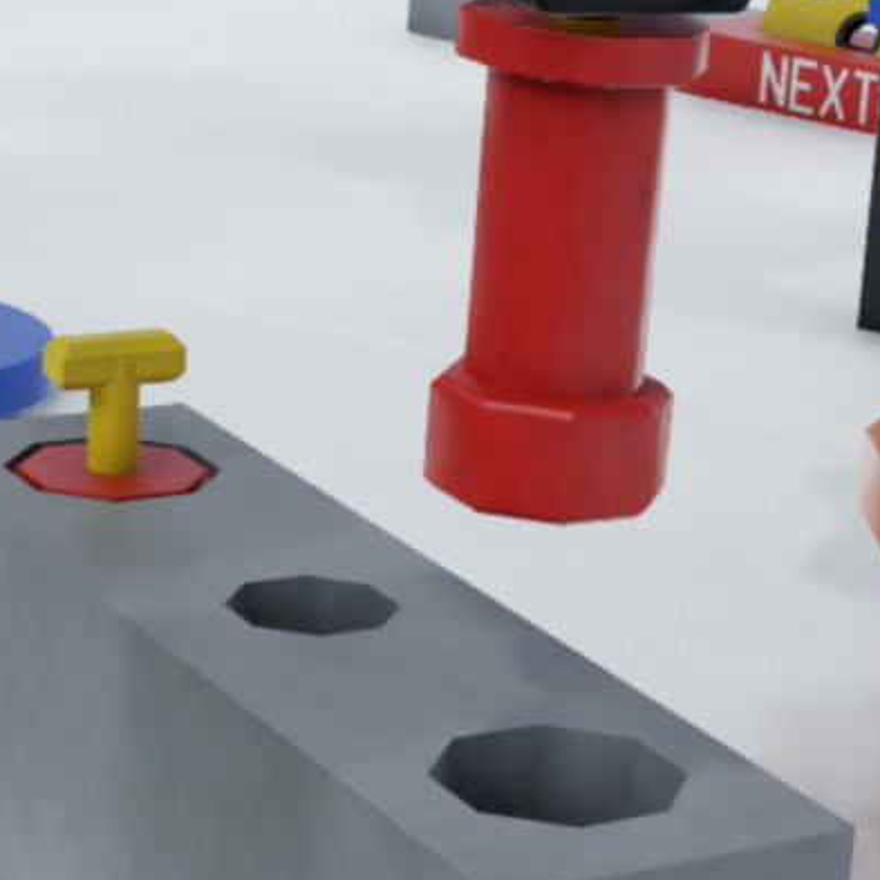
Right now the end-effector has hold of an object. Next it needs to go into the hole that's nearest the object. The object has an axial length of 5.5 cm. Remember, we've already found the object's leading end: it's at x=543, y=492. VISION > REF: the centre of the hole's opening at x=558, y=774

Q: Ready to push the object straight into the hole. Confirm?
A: Not yet. Move the object 3.0 mm right and 2.0 mm away from the camera. Then slide it straight in.
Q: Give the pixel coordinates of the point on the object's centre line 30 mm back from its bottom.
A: x=574, y=138
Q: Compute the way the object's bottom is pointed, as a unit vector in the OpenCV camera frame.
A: [-0.11, 0.93, 0.34]
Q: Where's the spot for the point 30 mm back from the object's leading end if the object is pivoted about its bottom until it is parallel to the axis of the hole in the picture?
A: x=567, y=139
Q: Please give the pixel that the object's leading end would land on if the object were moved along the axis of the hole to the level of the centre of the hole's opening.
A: x=524, y=780
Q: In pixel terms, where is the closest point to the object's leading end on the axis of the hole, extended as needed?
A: x=579, y=488
